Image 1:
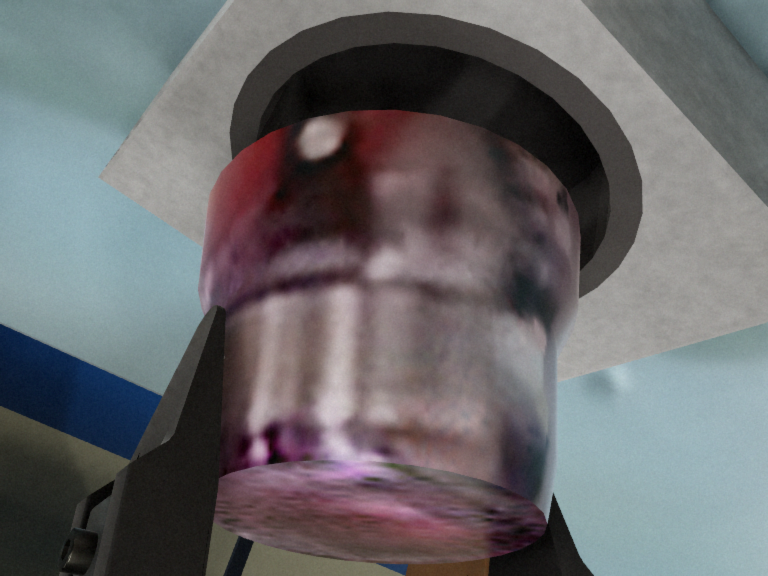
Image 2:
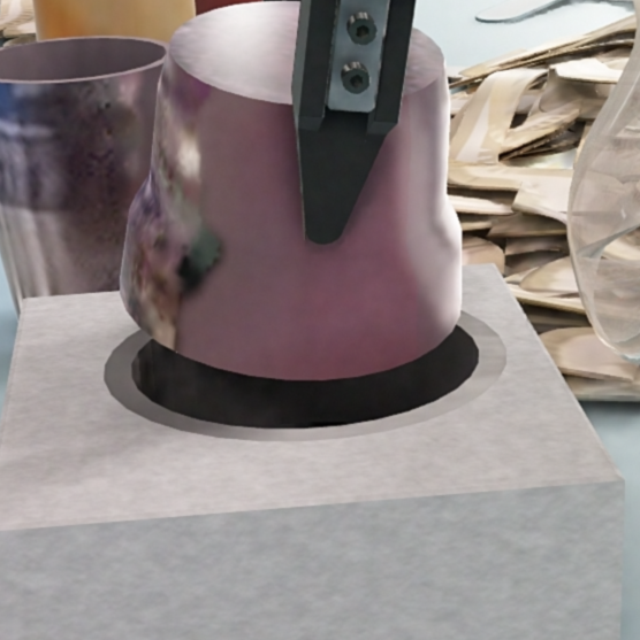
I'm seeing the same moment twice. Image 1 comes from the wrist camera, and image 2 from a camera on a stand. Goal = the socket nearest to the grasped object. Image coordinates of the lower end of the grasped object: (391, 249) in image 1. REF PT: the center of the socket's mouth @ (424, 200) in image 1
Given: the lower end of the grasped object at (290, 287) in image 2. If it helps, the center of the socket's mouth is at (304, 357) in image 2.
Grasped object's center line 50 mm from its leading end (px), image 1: (375, 463)
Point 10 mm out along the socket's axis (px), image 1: (414, 230)
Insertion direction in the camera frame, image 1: [0.26, -0.78, 0.57]
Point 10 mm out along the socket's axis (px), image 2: (302, 319)
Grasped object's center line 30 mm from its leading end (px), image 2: (298, 175)
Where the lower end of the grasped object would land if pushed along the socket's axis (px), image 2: (294, 353)
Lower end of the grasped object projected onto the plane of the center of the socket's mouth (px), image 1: (409, 196)
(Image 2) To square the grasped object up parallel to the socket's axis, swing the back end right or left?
Left
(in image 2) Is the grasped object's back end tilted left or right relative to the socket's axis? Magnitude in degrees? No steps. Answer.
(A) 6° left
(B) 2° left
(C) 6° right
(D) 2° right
C
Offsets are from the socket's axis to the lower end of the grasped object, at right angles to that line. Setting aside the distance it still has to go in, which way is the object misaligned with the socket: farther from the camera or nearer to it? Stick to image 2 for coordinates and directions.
Farther
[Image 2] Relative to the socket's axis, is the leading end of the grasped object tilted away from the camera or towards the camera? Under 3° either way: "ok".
Away
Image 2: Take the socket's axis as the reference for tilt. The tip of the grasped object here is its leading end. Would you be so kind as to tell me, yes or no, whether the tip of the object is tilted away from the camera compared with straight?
Yes
